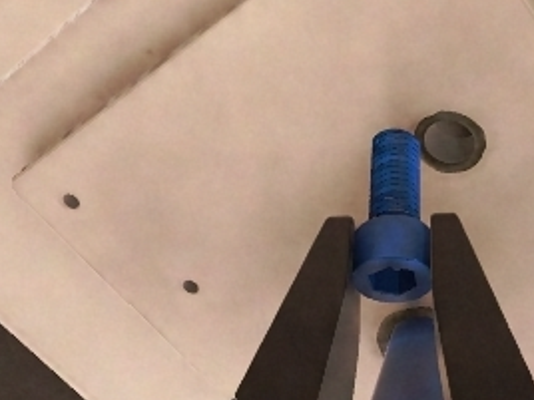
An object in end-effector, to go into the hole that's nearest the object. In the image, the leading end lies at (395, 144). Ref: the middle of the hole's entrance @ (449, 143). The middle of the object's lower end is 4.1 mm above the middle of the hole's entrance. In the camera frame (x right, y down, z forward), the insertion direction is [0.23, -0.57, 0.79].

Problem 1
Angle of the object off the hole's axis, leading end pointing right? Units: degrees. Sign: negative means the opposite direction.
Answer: -15
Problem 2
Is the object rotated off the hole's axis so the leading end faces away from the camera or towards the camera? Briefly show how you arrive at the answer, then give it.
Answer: Leading end at (395, 144)
20 mm back along its center line: (394, 238)
If it were straight, that would be at (368, 210)
The difference has a component of 21.6 px away from the camera
At about 5.12 px/mm, that's 21.6 / 5.12 = 4.2 mm
Its back end leans asin(4.2 / 20) = 12° that way, so its leading end points towards the camera
So: Towards
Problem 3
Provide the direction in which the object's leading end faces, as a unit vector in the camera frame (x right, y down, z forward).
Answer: [0.03, -0.79, 0.61]
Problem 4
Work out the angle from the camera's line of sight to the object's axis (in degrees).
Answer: 47 degrees
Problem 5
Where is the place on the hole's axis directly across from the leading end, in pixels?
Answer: (445, 155)
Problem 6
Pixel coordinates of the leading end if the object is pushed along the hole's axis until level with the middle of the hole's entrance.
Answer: (400, 132)
